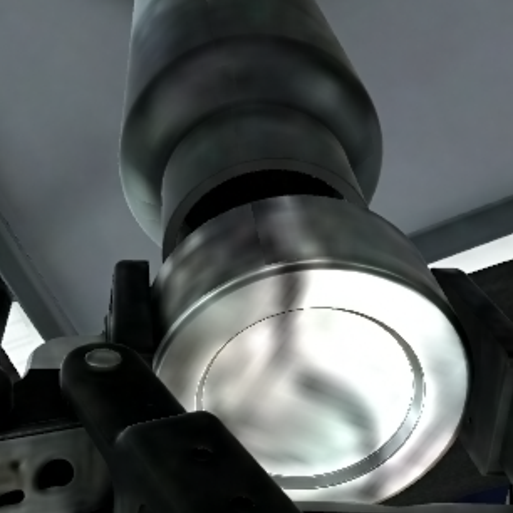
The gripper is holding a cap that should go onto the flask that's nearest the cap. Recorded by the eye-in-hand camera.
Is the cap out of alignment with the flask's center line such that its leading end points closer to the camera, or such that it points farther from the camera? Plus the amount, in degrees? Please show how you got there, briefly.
If it were straight, the cap would be seen about 38° from end-on
It's seen about 35° from end-on
Its rear end leans 38 - 35 = 3° closer to the camera, so its leading end points farther from the camera
Answer: 3° farther

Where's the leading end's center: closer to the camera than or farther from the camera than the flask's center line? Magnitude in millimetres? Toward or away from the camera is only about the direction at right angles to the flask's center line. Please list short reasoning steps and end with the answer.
Leading end at x=288, y=324, flask at x=268, y=253
Gap along the axis ≈ 29.8 mm
Pushed straight on, it lands at x=270, y=243
Its miss has a component of 9.6 px closer to the camera
Scale that way ≈ 3.77 px/mm
Offset = 9.6 / 3.77 = 2.5 mm
Answer: 2.5 mm closer

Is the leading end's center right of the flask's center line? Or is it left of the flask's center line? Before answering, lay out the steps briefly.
Leading end at x=288, y=324, flask at x=268, y=253
Gap along the axis ≈ 29.8 mm
Pushed straight on, it lands at x=270, y=243
Its miss has a component of 3.9 px right
Scale that way ≈ 4.5 px/mm
Offset = 3.9 / 4.5 = 0.9 mm
Answer: right
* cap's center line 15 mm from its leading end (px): x=301, y=373
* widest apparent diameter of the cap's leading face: 294 px
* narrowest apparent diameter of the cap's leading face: 241 px
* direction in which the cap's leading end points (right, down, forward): [-0.02, -0.44, 0.90]
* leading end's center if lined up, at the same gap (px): x=286, y=335
